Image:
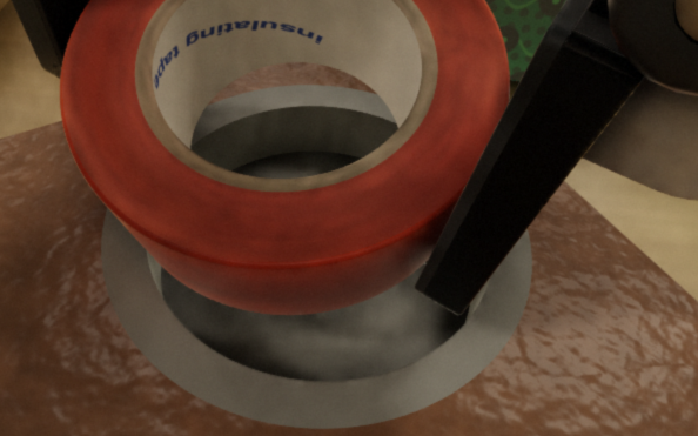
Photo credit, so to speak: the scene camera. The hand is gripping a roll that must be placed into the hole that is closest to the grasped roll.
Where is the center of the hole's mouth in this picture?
(324, 219)
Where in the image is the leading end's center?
(296, 148)
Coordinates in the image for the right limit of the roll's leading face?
(470, 155)
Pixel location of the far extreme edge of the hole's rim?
(329, 106)
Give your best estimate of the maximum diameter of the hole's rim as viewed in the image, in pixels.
348 px
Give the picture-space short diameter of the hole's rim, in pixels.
273 px
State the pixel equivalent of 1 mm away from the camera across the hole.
4.9
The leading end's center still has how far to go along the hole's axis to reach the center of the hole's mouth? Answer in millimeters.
8 mm
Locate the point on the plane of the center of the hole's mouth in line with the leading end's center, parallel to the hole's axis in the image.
(296, 184)
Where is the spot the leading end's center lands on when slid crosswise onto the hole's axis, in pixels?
(328, 184)
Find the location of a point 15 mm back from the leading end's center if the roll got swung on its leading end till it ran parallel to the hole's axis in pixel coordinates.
(299, 62)
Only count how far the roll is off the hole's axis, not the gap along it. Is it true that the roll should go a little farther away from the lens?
No
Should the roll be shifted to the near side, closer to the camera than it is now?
Yes
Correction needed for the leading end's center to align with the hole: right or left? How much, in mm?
Right, 5 mm
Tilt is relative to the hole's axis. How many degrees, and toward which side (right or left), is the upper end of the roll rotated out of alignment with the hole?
4° to the left
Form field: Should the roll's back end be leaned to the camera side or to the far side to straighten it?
The back end should be leaned 14° to the far side.
